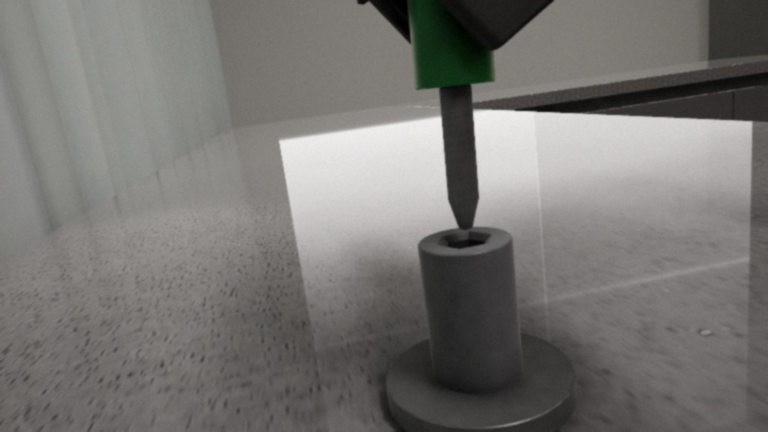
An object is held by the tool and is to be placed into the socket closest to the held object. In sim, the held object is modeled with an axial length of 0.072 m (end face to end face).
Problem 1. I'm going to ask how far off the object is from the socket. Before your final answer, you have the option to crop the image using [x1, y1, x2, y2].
[360, 50, 590, 280]
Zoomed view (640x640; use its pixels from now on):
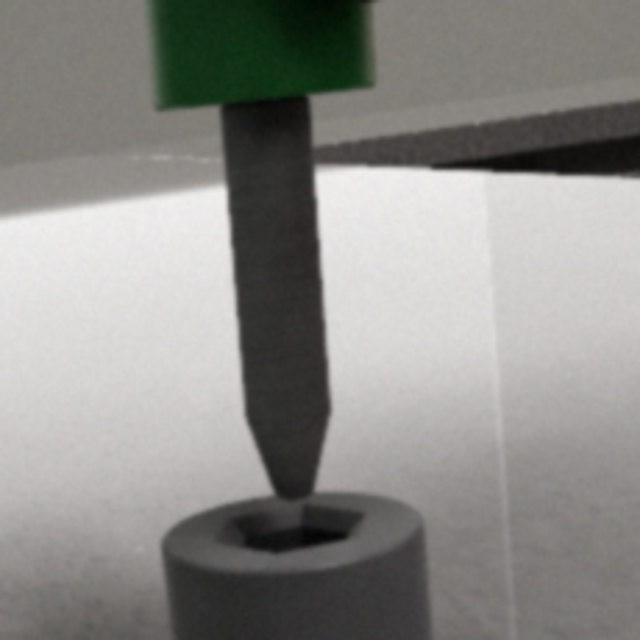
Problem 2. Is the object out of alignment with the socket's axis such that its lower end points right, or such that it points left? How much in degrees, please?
Left, 1°
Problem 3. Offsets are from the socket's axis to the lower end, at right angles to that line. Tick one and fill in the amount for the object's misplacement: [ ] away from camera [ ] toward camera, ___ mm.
Toward camera, 1.7 mm
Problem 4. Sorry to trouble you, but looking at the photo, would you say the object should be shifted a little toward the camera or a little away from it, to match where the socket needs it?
away
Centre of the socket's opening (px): [290, 527]
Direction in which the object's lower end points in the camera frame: [0.10, 0.97, 0.21]
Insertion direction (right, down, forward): [0.13, 0.96, 0.23]
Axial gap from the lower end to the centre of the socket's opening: 3.2 mm
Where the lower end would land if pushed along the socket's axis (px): [297, 532]
